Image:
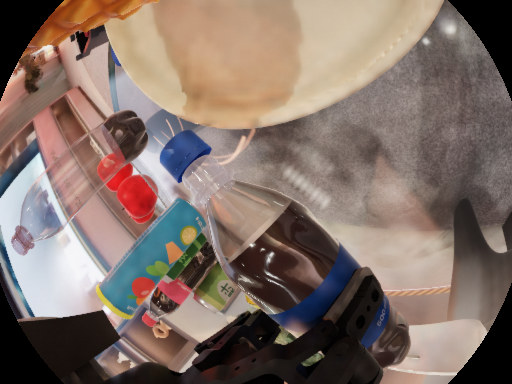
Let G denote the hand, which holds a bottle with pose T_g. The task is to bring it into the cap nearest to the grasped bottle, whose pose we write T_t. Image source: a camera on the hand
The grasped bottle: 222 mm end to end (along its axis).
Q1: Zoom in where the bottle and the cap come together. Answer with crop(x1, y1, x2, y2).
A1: crop(110, 140, 300, 330)
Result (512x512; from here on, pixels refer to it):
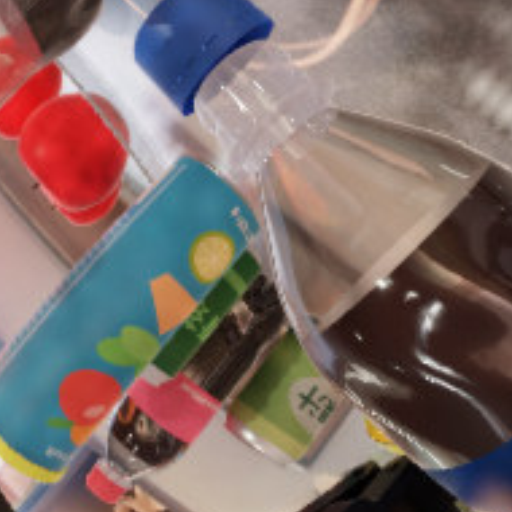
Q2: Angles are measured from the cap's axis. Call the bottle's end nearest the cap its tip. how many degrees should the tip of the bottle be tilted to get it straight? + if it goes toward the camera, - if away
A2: +14°
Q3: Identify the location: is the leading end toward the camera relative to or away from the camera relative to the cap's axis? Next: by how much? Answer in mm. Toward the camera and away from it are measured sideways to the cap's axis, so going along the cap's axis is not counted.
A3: Can't tell exactly from this view: probably between 7.0 mm toward and 6.0 mm away. I'd look again from closer, or from another side.
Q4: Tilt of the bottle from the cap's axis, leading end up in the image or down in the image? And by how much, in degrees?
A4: Up, 3°
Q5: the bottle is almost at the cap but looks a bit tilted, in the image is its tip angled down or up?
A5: its tip is angled up.
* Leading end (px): (235, 78)
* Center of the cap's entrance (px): (216, 56)
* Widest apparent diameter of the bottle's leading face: 106 px
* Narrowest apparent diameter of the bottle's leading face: 41 px
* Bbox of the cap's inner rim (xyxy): [172, 10, 260, 102]
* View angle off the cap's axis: 77°
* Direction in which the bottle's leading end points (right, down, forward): [-0.70, -0.71, 0.10]
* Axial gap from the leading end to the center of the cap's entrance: 6.5 mm
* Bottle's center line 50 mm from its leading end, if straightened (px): (382, 219)
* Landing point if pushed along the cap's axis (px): (216, 60)
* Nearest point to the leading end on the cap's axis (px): (235, 75)
